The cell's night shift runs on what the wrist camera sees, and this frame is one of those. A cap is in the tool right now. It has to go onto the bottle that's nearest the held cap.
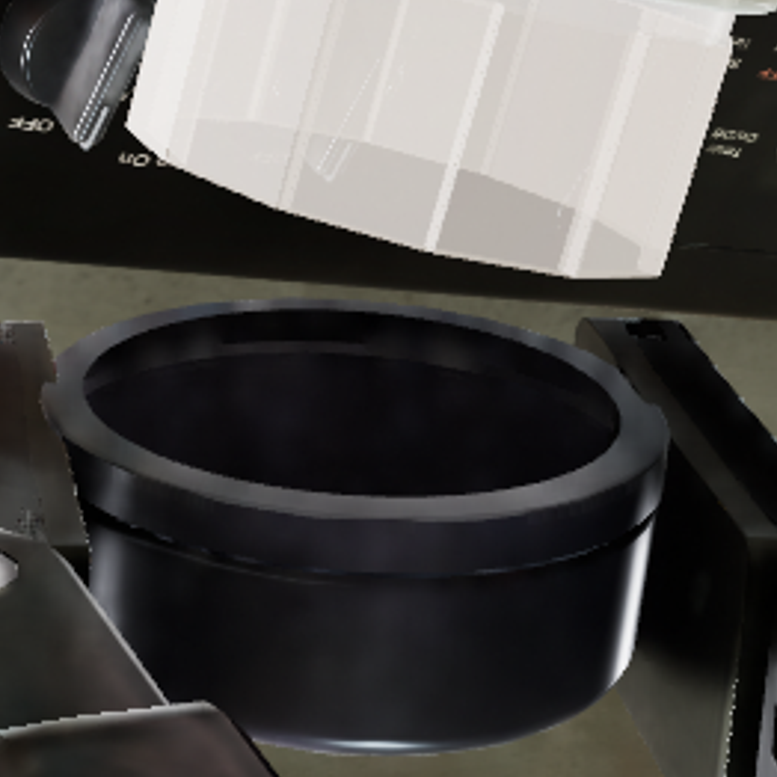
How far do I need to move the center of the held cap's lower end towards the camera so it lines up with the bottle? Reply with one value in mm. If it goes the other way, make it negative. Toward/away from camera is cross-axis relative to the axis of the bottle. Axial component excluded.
+0.5
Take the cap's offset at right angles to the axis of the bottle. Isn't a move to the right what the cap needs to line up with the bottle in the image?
No
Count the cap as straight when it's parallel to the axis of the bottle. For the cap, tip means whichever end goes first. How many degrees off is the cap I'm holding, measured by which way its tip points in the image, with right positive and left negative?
-11°
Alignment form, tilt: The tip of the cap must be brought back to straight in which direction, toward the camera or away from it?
The tip must be brought back 6° away from the camera.
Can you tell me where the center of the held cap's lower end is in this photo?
[347, 391]
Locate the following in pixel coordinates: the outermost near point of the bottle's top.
[378, 239]
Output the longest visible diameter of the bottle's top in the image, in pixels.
552 px
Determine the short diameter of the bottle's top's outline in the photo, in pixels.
93 px
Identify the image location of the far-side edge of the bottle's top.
[405, 149]
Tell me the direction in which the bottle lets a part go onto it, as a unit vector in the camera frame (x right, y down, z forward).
[0.21, -0.94, -0.26]
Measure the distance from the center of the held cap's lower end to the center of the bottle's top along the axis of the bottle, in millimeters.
14.1 mm
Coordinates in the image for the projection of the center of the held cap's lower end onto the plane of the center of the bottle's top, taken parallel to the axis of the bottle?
[404, 190]
